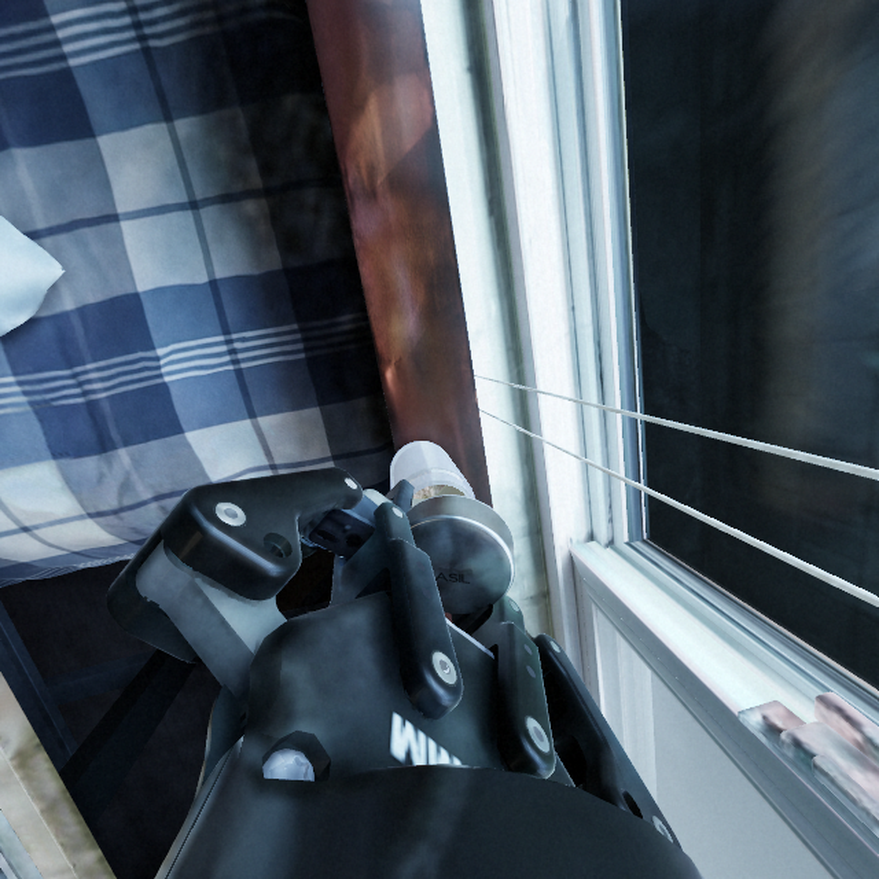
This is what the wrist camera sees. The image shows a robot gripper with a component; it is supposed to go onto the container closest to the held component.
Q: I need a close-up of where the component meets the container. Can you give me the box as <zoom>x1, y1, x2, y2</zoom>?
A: <zoom>340, 400, 590, 650</zoom>
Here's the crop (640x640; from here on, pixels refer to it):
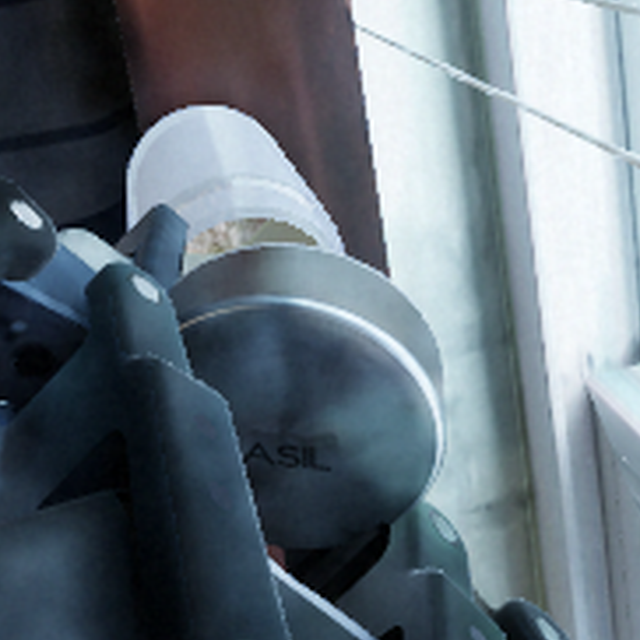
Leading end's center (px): (291, 368)
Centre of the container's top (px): (249, 307)
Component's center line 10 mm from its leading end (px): (284, 416)
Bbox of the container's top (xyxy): [146, 207, 350, 403]
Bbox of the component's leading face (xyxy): [148, 241, 443, 479]
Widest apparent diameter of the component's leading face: 298 px
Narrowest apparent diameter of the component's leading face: 234 px
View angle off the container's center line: 25 deg
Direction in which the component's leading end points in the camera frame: [0.14, -0.41, 0.90]
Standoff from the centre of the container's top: 32 mm
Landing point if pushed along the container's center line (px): (260, 285)
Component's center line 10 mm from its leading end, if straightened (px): (304, 402)
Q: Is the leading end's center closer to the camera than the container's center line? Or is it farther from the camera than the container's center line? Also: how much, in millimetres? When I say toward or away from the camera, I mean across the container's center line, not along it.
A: 3 mm closer
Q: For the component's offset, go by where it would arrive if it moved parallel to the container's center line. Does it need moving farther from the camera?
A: Yes.
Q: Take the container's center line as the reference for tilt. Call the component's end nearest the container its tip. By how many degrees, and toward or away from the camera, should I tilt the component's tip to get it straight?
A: 8 degrees, away from the camera.
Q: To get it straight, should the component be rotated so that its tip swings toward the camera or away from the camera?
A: Away from the camera
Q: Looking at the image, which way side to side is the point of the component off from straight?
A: Right
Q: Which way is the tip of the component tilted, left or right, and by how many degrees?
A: Right, 19 degrees
